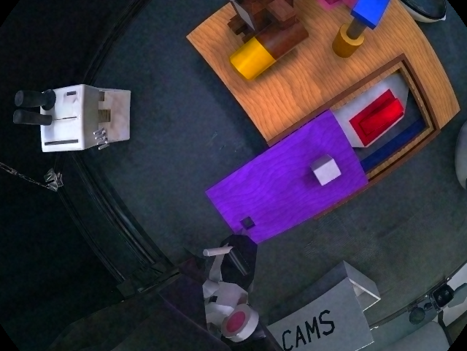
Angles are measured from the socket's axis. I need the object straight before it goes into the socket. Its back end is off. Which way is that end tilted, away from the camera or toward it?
Toward the camera.
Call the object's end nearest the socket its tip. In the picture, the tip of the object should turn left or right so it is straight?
right
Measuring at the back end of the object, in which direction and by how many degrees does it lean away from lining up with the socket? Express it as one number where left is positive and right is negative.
-6°
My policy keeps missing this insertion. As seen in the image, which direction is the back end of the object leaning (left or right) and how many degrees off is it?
Right, 6 degrees
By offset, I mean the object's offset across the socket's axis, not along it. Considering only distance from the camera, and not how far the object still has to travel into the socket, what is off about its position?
It is too close to the camera
